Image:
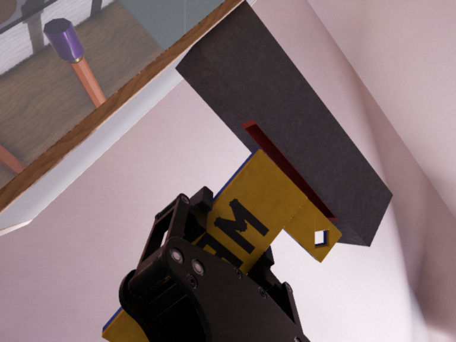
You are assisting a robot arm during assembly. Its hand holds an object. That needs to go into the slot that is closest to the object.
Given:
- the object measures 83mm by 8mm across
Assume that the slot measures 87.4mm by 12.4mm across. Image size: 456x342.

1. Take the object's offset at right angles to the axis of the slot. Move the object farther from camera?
Yes
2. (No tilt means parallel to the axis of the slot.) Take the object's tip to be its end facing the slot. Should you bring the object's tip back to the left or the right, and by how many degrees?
The left, 5.9°
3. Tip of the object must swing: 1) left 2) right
1
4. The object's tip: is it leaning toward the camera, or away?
toward
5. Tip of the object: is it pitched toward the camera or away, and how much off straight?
Toward, 14.4°
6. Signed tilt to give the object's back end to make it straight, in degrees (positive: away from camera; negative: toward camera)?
-14.4°
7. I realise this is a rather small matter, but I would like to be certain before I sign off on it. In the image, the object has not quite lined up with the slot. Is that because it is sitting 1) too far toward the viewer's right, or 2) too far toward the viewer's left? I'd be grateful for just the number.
1
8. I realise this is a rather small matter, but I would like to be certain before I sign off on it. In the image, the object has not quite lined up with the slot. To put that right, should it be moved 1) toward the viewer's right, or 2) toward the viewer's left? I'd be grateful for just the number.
2
